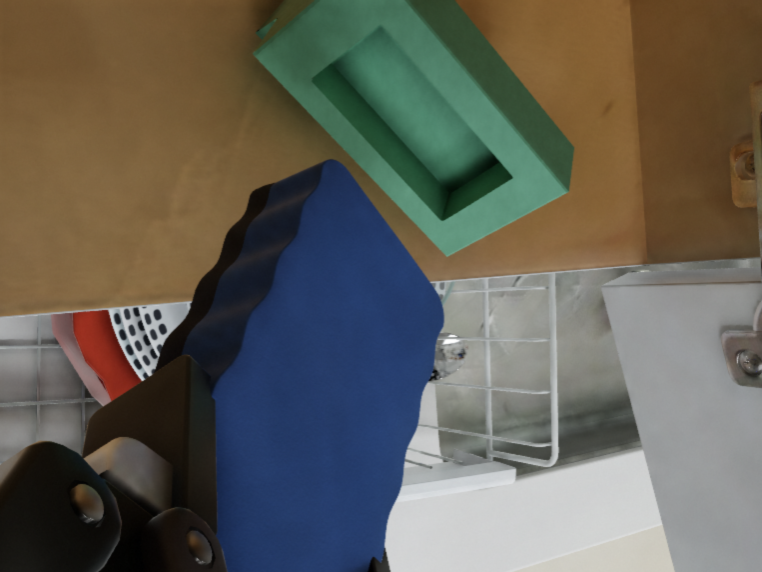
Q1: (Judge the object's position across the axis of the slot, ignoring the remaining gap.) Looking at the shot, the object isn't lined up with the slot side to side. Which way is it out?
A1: Left

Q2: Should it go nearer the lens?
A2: Yes

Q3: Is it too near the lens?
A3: No

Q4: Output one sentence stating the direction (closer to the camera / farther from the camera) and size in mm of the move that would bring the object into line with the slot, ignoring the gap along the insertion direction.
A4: Move it 2.2 mm closer to the camera.

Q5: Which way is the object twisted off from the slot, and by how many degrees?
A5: Clockwise, 9.8°

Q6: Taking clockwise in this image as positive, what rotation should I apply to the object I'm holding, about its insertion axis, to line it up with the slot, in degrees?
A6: -9.8°
